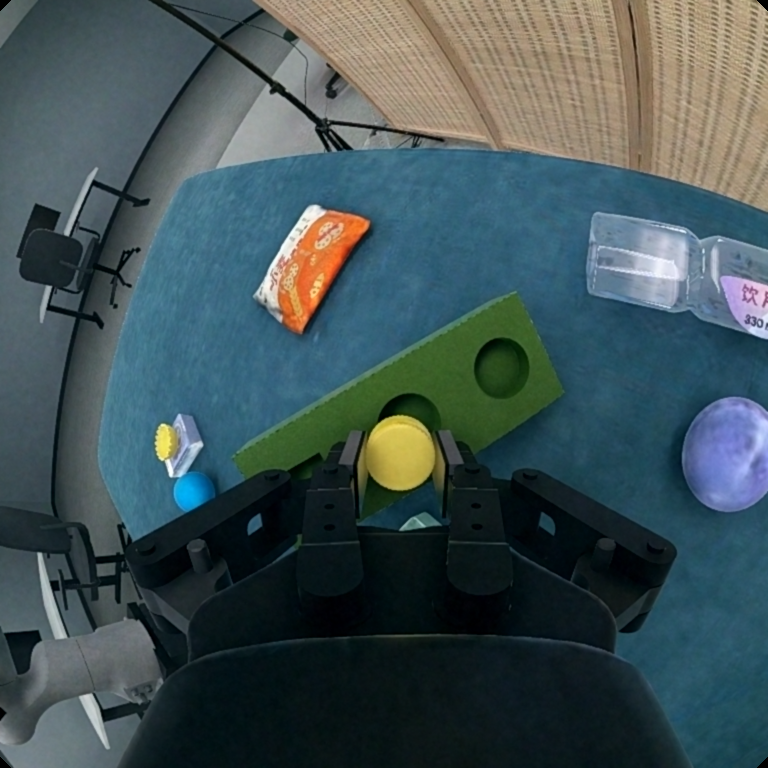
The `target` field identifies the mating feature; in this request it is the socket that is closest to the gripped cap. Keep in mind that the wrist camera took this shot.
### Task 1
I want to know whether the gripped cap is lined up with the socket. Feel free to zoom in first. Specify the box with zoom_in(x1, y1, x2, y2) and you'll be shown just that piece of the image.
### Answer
zoom_in(300, 360, 480, 540)
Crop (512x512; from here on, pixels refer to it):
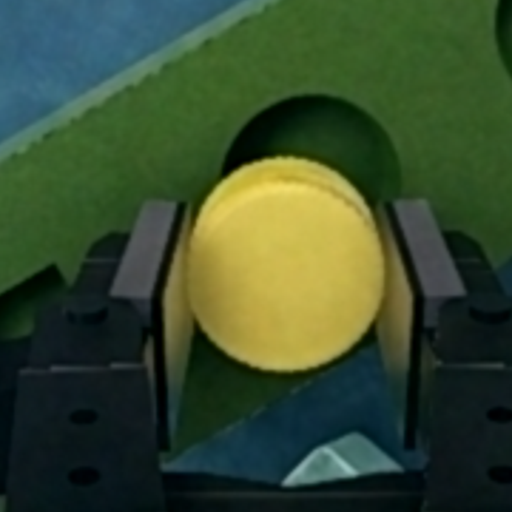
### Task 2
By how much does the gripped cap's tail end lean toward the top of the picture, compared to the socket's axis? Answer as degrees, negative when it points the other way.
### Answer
0
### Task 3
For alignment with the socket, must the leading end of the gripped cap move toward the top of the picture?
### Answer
Yes
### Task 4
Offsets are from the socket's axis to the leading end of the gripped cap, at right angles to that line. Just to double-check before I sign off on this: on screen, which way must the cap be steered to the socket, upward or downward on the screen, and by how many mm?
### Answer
Upward, 9 mm
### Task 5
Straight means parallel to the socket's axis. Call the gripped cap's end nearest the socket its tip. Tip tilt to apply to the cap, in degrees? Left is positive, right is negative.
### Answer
+8°
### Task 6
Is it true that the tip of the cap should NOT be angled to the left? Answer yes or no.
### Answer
no
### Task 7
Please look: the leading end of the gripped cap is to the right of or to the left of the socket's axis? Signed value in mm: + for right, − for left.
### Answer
-5
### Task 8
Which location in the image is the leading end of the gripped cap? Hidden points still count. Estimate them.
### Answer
(284, 247)
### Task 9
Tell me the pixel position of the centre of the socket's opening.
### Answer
(312, 186)
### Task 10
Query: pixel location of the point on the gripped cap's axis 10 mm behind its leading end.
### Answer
(285, 263)
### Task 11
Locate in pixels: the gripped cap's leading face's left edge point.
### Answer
(193, 246)
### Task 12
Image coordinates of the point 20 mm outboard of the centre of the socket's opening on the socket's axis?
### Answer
(335, 211)
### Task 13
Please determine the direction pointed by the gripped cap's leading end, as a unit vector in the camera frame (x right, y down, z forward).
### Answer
[0.04, -0.07, 1.00]
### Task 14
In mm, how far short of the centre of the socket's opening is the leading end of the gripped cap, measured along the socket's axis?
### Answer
5 mm
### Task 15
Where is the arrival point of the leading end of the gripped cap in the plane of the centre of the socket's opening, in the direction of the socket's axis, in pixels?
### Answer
(280, 239)
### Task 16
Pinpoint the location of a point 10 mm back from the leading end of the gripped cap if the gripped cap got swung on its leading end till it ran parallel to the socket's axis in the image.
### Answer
(294, 263)
